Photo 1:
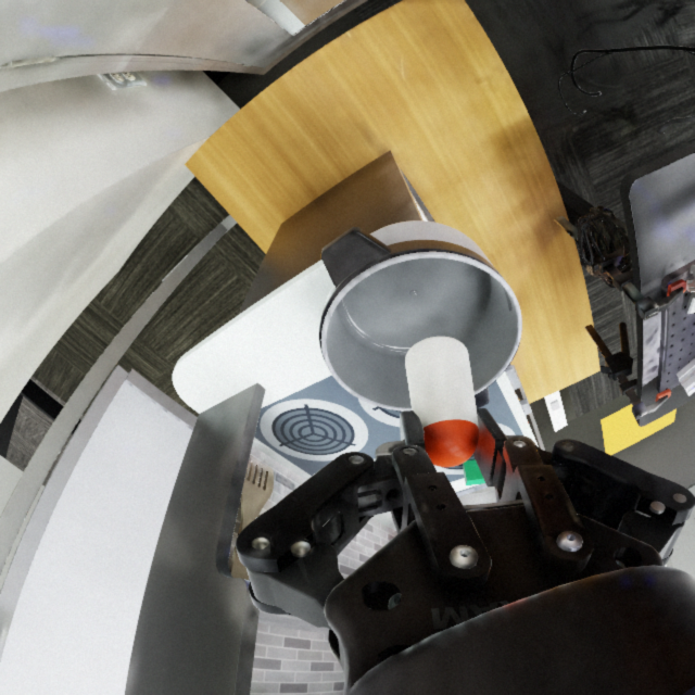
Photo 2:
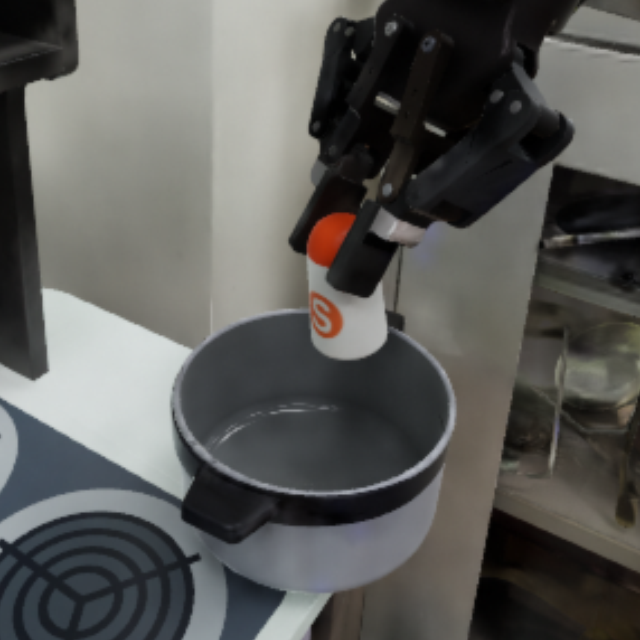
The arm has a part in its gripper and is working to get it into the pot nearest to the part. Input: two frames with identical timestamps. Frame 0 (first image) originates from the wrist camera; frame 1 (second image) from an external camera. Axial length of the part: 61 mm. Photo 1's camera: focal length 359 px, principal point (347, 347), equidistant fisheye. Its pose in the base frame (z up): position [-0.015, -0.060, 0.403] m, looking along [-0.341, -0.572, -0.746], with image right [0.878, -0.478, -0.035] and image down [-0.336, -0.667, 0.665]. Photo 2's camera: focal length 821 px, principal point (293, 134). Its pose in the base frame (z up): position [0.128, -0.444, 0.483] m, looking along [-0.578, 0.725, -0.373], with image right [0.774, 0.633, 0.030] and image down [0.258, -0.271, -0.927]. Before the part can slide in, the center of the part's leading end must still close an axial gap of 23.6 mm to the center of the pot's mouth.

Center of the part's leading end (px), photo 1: (436, 355)
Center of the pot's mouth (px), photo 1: (424, 347)
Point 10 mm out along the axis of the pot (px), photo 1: (426, 358)
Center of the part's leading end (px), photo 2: (349, 337)
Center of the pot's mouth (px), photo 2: (314, 387)
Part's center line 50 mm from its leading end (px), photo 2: (341, 241)
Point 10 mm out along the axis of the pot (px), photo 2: (315, 369)
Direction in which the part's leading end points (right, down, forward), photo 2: [0.10, 0.90, 0.42]
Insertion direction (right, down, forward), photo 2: [-0.03, 0.93, 0.37]
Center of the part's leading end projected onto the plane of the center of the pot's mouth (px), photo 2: (346, 381)
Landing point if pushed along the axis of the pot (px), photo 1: (430, 327)
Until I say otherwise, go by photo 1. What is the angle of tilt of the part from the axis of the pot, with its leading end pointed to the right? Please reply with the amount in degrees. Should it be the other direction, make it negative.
+2
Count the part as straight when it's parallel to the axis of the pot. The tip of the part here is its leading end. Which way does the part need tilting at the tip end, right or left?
Left
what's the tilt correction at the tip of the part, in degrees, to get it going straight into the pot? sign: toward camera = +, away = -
-8°
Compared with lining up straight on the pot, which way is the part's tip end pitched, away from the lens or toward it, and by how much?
Toward the lens, 8°
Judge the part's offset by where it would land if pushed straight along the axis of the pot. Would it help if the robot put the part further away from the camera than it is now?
Yes
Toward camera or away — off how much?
14.4 mm toward the camera.
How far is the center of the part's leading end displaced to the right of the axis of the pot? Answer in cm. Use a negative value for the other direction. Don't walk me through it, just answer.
+0.55
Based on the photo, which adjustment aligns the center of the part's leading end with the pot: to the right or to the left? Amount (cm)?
Left, 0.55 cm
